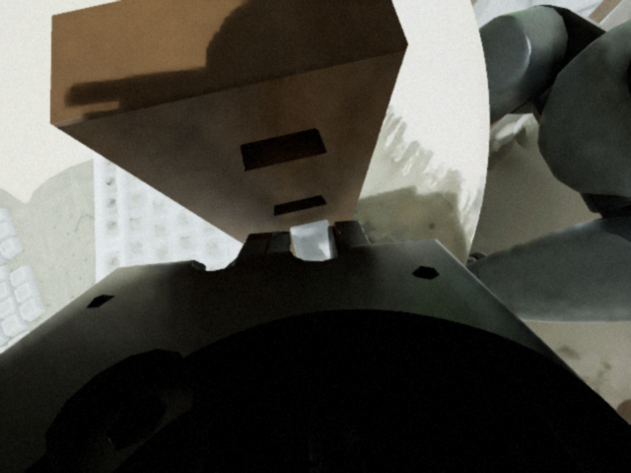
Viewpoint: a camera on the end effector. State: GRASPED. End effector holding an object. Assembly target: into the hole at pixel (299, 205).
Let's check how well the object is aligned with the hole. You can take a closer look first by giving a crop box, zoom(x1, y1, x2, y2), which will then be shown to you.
zoom(260, 170, 360, 270)
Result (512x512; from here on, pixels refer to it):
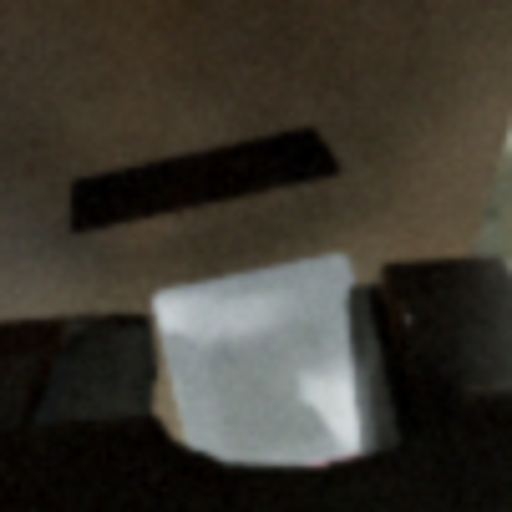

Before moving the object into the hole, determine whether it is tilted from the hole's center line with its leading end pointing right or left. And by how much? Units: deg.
0 degrees
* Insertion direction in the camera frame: [-0.22, -0.95, 0.23]
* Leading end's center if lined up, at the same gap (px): (212, 231)

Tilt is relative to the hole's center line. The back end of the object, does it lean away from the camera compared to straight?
Yes

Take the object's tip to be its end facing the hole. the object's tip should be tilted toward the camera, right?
no
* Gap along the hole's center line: 3.8 mm
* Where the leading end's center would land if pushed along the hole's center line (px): (239, 232)
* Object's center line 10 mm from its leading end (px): (276, 399)
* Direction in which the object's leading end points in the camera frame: [-0.21, -0.95, -0.21]
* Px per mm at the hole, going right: 14.5
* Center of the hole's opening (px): (200, 180)
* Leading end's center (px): (249, 278)
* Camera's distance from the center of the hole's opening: 9.4 cm

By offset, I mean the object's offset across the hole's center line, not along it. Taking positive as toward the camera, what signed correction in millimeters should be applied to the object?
+13.3 mm

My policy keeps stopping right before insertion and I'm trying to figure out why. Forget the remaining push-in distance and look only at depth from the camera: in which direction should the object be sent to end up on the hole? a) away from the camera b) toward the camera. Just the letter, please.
b
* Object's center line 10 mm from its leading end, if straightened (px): (277, 401)
